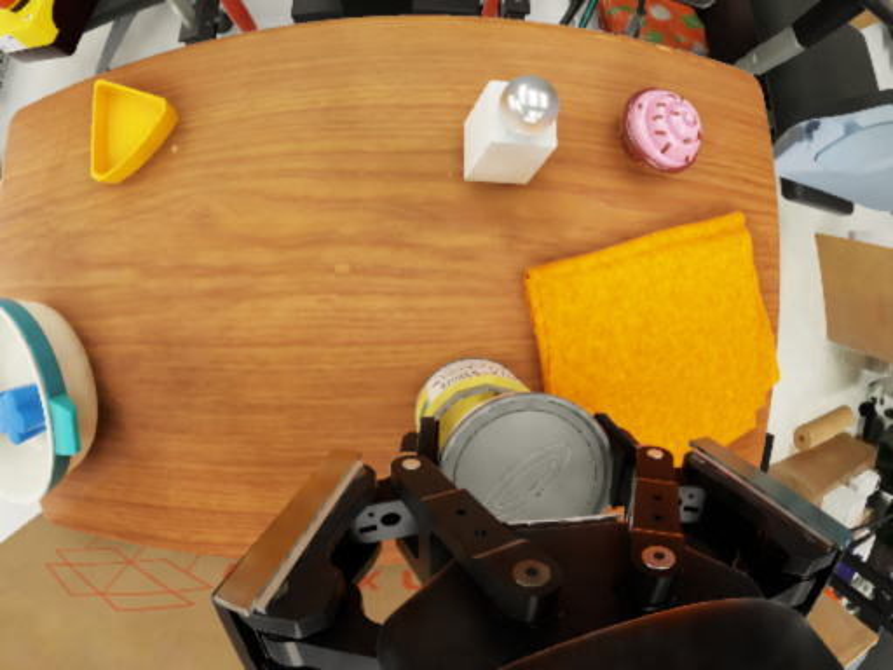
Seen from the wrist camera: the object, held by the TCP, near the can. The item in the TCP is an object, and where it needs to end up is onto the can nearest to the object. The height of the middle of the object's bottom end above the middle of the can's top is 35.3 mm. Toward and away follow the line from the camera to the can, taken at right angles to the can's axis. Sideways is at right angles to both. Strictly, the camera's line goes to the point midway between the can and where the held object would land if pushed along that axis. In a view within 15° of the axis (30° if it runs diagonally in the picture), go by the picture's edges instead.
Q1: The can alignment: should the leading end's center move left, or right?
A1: Left
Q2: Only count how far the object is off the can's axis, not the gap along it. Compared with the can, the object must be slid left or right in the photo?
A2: Left
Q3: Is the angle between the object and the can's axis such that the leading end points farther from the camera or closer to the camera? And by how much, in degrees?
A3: 12° farther
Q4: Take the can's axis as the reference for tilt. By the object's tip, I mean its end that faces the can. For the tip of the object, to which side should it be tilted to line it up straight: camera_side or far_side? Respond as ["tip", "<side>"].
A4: ["tip", "camera_side"]
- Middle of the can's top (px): (487, 447)
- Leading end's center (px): (521, 474)
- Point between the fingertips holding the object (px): (513, 434)
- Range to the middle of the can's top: 19.4 cm
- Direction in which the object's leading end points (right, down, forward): [-0.01, 0.05, 1.00]
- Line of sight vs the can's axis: 25°
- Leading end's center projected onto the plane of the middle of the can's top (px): (502, 440)
